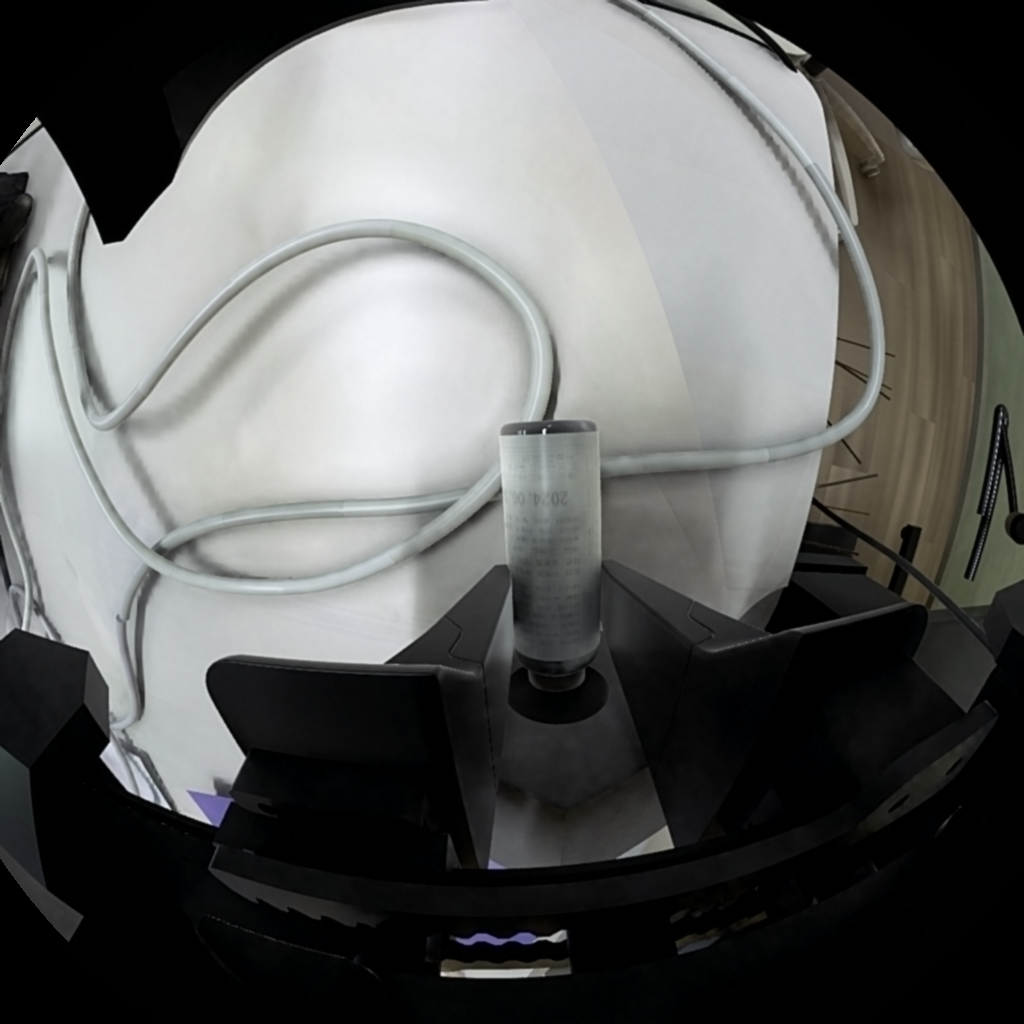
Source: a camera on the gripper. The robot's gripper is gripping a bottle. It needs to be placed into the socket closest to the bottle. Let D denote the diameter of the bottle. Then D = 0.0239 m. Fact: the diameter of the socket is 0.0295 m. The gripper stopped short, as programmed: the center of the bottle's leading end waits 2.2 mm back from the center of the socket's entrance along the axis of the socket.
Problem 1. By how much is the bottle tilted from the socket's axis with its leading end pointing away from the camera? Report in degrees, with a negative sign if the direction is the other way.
-3

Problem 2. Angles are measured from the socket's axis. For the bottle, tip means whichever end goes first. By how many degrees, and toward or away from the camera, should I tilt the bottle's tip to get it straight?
3 degrees, away from the camera.

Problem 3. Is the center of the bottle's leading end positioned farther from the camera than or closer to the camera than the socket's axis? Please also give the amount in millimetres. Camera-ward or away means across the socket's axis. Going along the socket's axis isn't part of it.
Farther, 3 mm
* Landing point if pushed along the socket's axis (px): (556, 681)
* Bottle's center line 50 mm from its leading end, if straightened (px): (559, 505)
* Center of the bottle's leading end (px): (556, 675)
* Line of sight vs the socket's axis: 51°
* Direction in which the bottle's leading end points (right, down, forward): [0.06, 0.98, 0.20]
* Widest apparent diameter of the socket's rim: 105 px
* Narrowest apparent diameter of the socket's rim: 64 px
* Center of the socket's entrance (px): (556, 689)

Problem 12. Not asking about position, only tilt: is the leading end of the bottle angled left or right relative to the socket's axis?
Right
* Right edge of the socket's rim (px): (609, 689)
